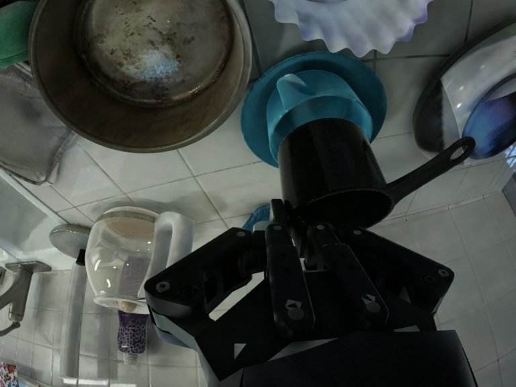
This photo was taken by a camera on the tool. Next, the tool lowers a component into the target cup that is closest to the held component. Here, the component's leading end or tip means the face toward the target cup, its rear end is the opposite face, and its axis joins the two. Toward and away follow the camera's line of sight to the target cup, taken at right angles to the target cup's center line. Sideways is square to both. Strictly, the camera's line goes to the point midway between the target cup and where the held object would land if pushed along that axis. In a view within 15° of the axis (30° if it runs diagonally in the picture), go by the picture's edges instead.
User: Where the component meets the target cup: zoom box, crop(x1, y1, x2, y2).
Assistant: crop(200, 40, 420, 260)
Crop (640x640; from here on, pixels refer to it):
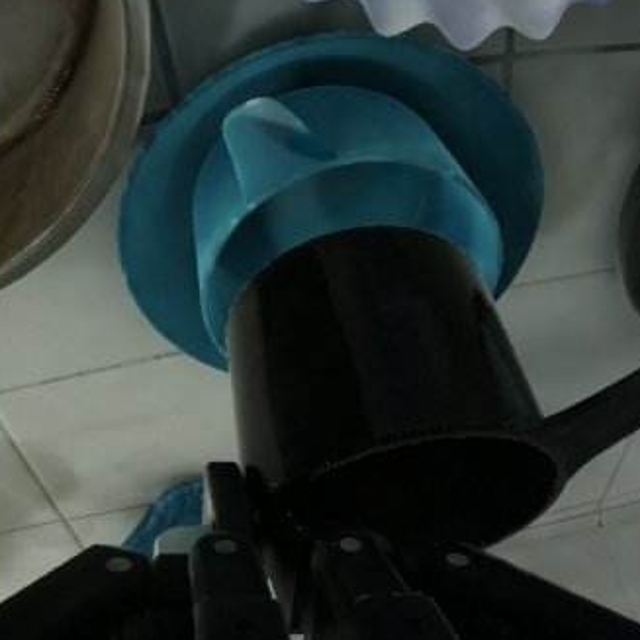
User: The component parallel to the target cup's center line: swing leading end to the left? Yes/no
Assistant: Yes
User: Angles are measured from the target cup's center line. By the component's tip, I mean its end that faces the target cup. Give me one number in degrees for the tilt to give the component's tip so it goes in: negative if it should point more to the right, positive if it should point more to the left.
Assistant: +3°
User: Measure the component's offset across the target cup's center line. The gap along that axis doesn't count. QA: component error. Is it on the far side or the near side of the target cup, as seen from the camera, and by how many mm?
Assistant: Near side, 14.2 mm
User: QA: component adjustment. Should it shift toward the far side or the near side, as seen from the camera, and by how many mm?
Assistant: Far side, 14.2 mm
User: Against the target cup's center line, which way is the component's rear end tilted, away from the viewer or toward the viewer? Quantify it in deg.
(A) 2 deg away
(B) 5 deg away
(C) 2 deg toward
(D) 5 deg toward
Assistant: B
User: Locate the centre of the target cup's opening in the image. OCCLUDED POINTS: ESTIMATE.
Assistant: (357, 289)
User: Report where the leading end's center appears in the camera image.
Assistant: (354, 313)
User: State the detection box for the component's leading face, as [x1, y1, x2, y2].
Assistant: [228, 219, 475, 387]
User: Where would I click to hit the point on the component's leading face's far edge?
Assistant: (378, 378)
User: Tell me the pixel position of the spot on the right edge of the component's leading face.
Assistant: (476, 277)
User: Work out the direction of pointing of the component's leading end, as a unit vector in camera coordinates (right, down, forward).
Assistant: [-0.08, -0.86, 0.51]
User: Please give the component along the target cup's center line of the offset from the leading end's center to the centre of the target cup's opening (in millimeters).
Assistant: 21.8 mm
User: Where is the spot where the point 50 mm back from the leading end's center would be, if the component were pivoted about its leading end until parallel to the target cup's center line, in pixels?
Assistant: (405, 468)
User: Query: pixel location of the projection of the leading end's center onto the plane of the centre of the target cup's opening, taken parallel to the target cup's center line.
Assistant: (335, 260)
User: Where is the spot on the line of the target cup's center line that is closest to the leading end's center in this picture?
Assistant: (377, 342)
